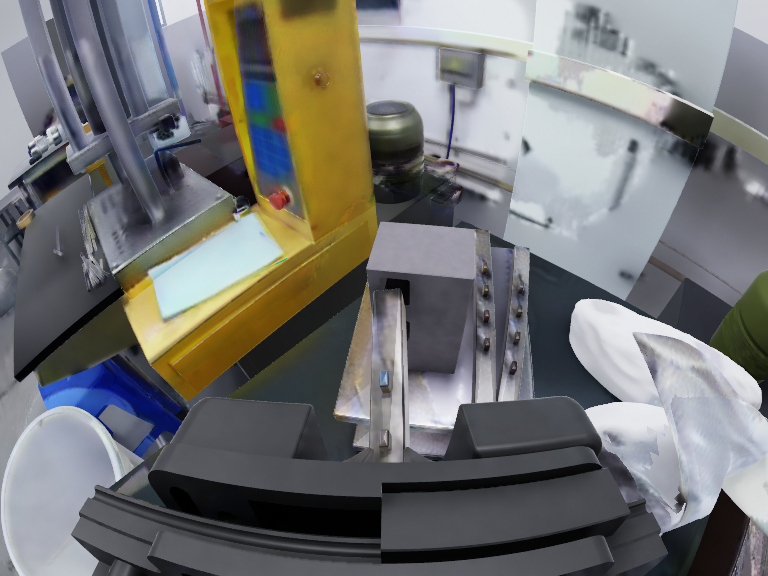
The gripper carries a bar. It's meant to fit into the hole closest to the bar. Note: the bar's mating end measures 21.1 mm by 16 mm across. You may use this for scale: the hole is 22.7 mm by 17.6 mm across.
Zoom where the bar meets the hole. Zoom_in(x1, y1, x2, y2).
zoom_in(290, 250, 460, 420)
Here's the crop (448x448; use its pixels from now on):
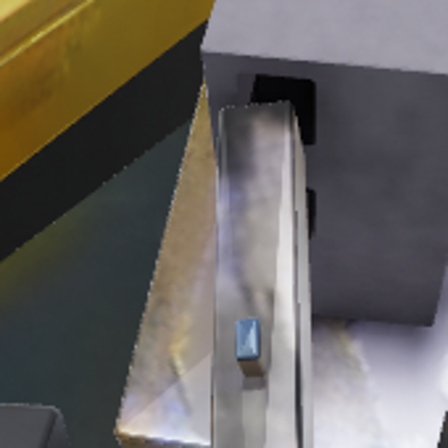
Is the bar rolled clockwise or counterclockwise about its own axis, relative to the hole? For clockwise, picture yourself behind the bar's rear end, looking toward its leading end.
Counterclockwise
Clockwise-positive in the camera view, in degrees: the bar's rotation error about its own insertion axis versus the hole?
-7°
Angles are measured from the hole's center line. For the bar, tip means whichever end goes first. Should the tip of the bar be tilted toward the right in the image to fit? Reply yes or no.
yes
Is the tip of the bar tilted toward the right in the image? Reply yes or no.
no
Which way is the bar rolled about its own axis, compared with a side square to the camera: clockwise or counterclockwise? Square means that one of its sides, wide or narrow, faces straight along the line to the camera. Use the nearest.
Counterclockwise
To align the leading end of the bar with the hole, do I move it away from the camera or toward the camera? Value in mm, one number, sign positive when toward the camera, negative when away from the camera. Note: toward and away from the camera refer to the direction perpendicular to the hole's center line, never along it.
0.6
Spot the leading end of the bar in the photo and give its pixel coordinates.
[263, 131]
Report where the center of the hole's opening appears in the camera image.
[277, 110]
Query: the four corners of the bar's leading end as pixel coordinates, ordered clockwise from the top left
[218, 105], [292, 97], [305, 155], [236, 163]
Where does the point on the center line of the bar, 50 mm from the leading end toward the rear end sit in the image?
[264, 336]
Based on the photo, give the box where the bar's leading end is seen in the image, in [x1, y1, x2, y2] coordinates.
[218, 97, 305, 163]
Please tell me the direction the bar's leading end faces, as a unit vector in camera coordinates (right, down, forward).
[0.00, -0.76, 0.64]
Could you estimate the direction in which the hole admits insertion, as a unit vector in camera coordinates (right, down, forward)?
[0.18, -0.74, 0.65]
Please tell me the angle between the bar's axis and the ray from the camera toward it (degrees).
52°
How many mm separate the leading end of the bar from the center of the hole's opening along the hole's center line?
6.4 mm
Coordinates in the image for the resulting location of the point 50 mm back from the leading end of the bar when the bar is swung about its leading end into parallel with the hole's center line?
[218, 329]
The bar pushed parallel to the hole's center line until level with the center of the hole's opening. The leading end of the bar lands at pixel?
[267, 110]
